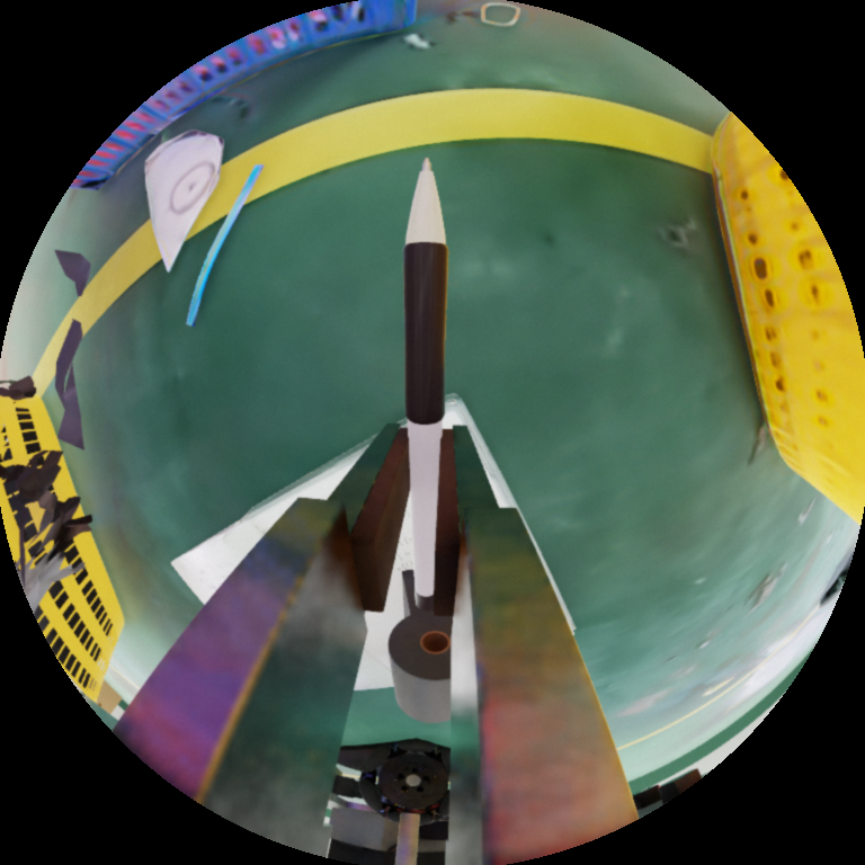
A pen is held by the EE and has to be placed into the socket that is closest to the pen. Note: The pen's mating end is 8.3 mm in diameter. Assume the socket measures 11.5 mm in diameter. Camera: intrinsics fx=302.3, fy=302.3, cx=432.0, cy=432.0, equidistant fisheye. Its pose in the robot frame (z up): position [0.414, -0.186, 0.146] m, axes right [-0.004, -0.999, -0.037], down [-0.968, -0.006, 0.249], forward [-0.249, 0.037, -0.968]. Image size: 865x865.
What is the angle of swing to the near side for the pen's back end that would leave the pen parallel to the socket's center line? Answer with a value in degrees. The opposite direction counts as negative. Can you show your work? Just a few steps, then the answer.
Leading end at (426, 603)
50 mm back along its center line: (425, 514)
If it were straight, that would be at (427, 493)
The difference has a component of 17.2 px to the near side
At about 1.55 px/mm, that's 17.2 / 1.55 = 11.1 mm
Its back end leans asin(11.1 / 50) = 13° that way, so its leading end points to the far side
=> -13

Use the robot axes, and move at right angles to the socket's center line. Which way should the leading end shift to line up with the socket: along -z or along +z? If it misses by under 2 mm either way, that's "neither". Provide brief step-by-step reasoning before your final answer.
Move right ≈ 4.3 mm, along [-0.02, -1.00, -0.02]
Move to the far side ≈ 0.4 mm, along [0.00, 0.02, -1.00]
z: 4.3 × -0.02 + 0.4 × -1.0 = -0.5 mm
=> neither

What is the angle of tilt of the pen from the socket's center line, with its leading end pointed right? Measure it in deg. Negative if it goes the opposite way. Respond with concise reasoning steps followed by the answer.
Leading end at (426, 603)
50 mm back along its center line: (425, 514)
If it were straight, that would be at (427, 493)
The difference has a component of 0.9 px left
At about 3.35 px/mm, that's 0.9 / 3.35 = 0.3 mm
Its back end leans asin(0.3 / 50) = 0° that way
=> 0

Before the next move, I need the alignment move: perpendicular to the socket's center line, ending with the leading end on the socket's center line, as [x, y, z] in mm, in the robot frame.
[-0.1, -4.3, -0.5]

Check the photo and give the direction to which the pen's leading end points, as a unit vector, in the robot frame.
[-0.97, 0.02, -0.22]

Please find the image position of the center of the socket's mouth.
(435, 642)

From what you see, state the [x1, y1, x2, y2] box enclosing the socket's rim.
[422, 632, 448, 652]

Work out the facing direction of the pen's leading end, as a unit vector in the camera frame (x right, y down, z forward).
[-0.01, 0.89, 0.46]

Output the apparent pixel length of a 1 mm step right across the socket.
2.2

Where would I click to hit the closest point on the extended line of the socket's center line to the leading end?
(437, 603)

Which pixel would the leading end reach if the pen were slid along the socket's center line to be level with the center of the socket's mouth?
(425, 642)
